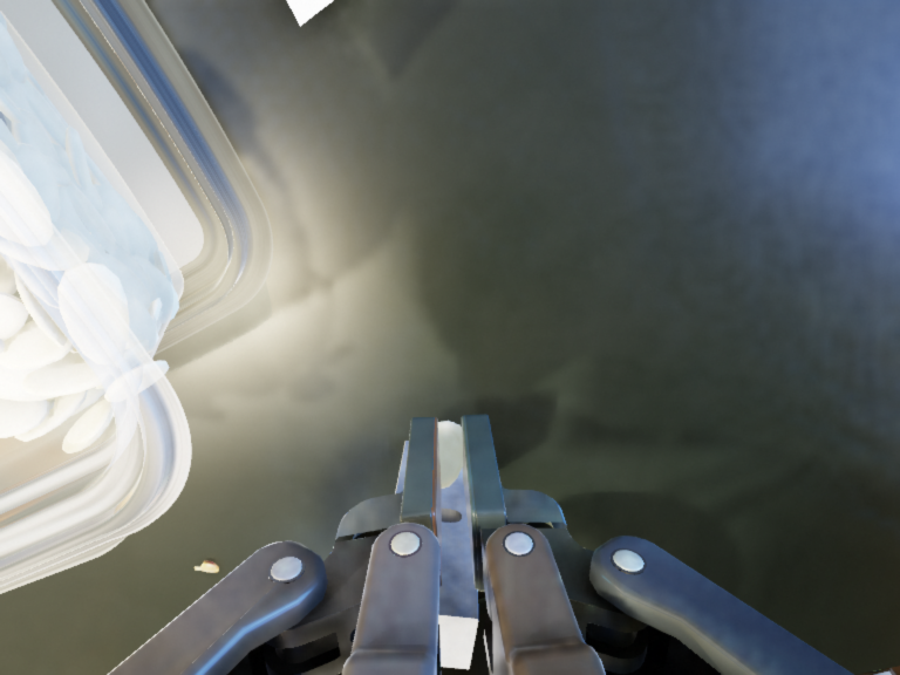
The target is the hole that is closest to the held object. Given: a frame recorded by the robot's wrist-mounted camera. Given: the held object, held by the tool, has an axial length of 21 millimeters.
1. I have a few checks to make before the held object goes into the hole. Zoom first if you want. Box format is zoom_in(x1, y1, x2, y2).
zoom_in(370, 350, 550, 530)
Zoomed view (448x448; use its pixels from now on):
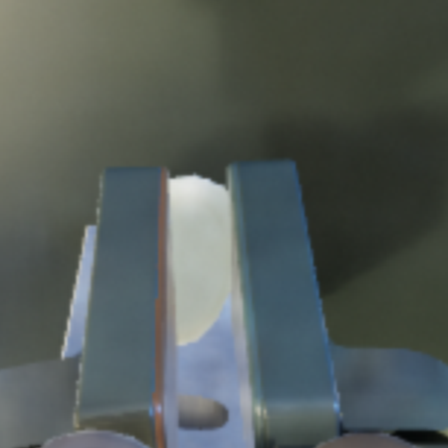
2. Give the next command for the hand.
Swing the held object's tail end 7° toward the camera, pivoting on its leading end. Shift the held object 0.8 mm toward the camera. Then guide it straight in.
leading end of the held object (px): (174, 344)
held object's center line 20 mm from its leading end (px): (193, 183)
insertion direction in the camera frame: [-0.09, 0.88, 0.46]
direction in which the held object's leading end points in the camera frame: [-0.10, 0.93, 0.36]
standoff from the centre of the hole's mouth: 8.9 mm
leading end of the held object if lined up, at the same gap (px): (172, 349)
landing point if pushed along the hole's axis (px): (167, 404)
